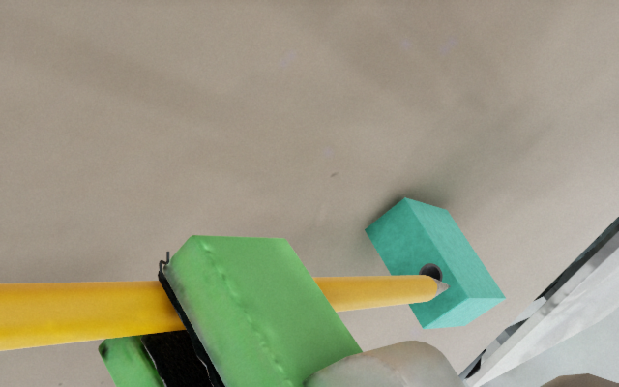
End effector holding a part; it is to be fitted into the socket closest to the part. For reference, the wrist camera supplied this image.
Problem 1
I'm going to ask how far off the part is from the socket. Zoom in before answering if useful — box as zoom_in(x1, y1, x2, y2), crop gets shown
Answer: zoom_in(370, 220, 490, 340)
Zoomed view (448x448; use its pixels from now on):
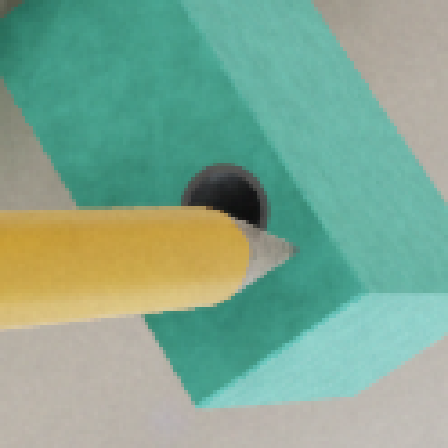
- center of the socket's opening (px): (224, 211)
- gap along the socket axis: 0.8 mm
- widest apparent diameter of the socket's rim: 78 px
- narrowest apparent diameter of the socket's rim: 72 px
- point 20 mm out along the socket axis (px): (116, 202)
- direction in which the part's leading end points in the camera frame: [0.52, 0.10, 0.85]
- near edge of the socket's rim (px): (260, 213)
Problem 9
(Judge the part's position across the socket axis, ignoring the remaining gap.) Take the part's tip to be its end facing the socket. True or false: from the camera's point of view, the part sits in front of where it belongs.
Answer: True
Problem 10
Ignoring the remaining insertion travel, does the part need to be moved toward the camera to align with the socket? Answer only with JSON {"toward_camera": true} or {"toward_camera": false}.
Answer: {"toward_camera": false}
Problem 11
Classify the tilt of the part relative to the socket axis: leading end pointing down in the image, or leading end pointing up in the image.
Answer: up
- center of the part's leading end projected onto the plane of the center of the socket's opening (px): (300, 249)
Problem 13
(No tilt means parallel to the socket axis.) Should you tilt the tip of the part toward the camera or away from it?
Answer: toward
